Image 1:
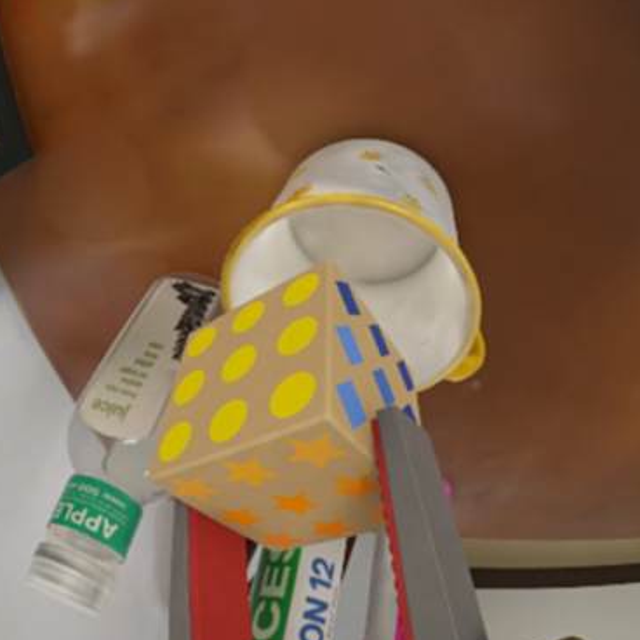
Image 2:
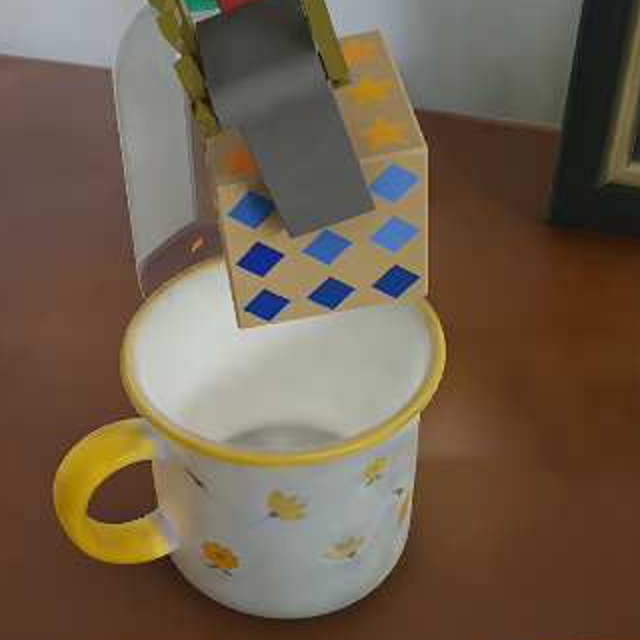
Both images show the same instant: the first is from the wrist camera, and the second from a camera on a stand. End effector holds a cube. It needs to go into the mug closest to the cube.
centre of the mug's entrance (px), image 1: [346, 316]
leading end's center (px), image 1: [303, 352]
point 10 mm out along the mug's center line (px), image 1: [343, 333]
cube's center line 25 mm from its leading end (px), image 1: [299, 411]
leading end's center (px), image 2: [315, 250]
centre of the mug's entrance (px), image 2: [279, 340]
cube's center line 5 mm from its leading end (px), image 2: [314, 238]
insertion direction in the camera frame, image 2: [0.11, 0.74, 0.67]
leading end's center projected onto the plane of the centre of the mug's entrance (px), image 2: [316, 325]
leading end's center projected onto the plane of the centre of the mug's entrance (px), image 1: [318, 297]
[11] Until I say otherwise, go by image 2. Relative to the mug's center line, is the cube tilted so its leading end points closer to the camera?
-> no
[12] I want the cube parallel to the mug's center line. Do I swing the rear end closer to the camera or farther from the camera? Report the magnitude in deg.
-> 7° farther
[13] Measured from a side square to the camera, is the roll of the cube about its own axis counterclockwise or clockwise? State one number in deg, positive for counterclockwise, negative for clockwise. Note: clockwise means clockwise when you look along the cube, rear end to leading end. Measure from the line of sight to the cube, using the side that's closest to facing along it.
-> 6
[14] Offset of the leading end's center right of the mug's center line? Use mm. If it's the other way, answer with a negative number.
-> 11.6
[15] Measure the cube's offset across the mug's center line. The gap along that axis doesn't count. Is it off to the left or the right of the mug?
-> right
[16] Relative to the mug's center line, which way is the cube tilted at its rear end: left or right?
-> left
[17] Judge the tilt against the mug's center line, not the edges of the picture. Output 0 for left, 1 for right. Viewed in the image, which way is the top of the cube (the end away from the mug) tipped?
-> 0
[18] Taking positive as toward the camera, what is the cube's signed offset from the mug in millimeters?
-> -7.2 mm
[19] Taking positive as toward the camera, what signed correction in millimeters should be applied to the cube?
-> +7.2 mm
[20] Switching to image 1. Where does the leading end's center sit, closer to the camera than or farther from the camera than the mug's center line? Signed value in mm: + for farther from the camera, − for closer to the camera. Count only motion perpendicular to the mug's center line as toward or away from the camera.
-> -5.9
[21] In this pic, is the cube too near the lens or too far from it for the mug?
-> Too near
